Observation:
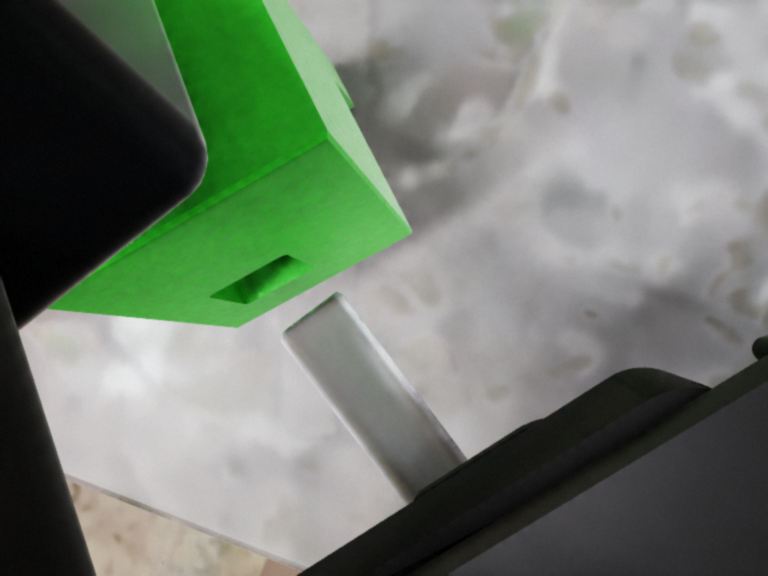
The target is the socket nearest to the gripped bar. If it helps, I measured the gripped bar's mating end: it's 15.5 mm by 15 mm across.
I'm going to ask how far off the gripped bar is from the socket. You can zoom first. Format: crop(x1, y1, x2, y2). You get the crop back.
crop(110, 136, 550, 576)
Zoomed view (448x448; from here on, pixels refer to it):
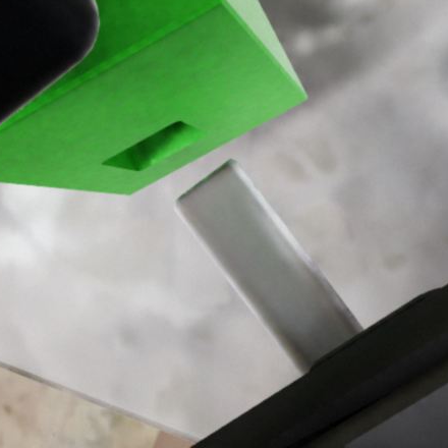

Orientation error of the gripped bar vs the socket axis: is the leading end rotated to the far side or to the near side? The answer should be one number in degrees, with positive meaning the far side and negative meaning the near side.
-14

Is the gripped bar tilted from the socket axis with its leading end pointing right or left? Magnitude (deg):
left, 12°

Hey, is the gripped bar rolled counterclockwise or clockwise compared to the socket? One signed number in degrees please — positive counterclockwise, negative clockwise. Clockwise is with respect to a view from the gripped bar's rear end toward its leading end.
-11

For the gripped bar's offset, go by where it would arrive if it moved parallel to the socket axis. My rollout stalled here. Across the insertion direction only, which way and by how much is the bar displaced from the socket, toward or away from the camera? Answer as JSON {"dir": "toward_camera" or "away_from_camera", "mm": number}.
{"dir": "away_from_camera", "mm": 4.6}
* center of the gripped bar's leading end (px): (203, 179)
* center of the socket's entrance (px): (157, 147)
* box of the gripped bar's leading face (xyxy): [170, 155, 234, 205]
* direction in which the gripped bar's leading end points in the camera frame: [-0.60, -0.80, -0.07]
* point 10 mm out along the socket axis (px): (179, 194)
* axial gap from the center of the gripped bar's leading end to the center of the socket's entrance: 8.3 mm
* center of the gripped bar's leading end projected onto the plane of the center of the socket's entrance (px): (186, 142)
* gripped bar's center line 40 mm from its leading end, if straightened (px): (293, 370)
